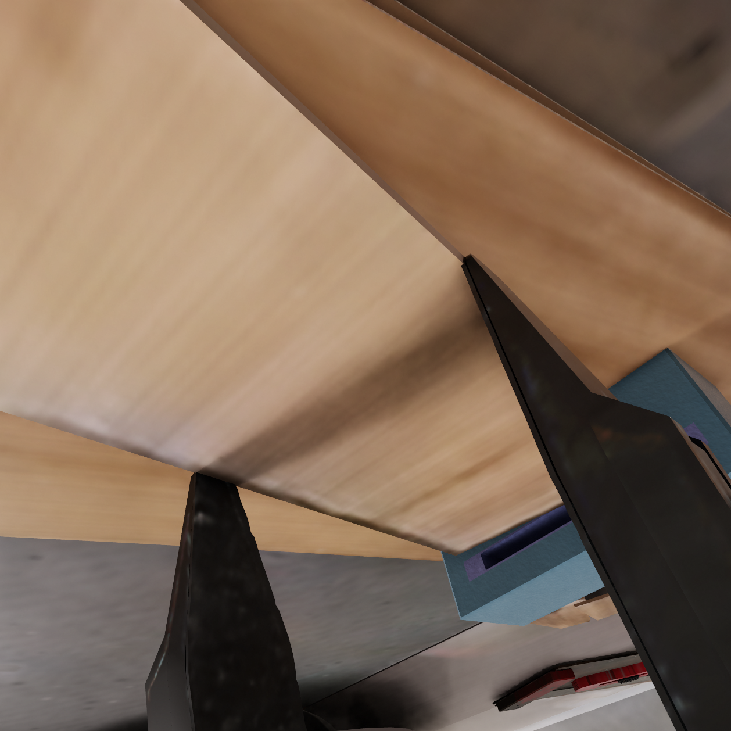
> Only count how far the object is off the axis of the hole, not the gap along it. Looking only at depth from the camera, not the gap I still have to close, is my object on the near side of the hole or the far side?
It's on the near side.
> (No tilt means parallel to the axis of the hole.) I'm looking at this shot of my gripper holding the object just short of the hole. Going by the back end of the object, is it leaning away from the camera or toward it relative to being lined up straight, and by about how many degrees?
Toward the camera, 4.9°
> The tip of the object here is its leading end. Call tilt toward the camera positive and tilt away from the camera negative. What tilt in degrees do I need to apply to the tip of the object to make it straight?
+4.9°
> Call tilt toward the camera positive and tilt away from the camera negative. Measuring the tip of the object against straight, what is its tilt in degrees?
-4.9°
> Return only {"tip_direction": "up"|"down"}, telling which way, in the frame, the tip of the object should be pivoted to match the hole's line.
{"tip_direction": "up"}
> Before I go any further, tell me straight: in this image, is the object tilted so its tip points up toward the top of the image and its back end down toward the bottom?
No
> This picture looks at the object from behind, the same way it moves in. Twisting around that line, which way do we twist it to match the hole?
Counterclockwise.
